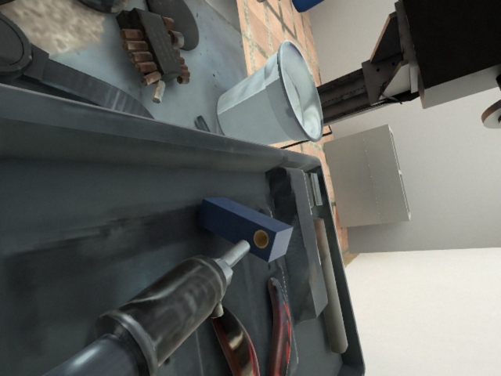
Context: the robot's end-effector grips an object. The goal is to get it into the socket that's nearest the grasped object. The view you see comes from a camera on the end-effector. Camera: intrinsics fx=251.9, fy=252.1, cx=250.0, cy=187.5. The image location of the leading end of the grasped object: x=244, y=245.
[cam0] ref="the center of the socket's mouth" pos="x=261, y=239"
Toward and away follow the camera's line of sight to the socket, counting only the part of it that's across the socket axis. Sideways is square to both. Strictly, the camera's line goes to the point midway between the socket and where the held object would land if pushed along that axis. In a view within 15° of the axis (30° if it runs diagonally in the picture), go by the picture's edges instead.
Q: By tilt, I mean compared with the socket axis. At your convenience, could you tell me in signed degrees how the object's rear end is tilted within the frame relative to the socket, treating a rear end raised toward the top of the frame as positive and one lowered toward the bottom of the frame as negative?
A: -13°
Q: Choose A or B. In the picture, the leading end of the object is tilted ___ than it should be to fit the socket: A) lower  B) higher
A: B
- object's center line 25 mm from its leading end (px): x=220, y=266
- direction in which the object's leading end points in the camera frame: [0.46, -0.22, 0.86]
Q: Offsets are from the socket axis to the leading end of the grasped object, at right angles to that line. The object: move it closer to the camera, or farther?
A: Closer
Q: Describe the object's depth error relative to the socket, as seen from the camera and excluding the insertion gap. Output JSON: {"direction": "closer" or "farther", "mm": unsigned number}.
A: {"direction": "farther", "mm": 2.3}
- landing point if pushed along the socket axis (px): x=258, y=240
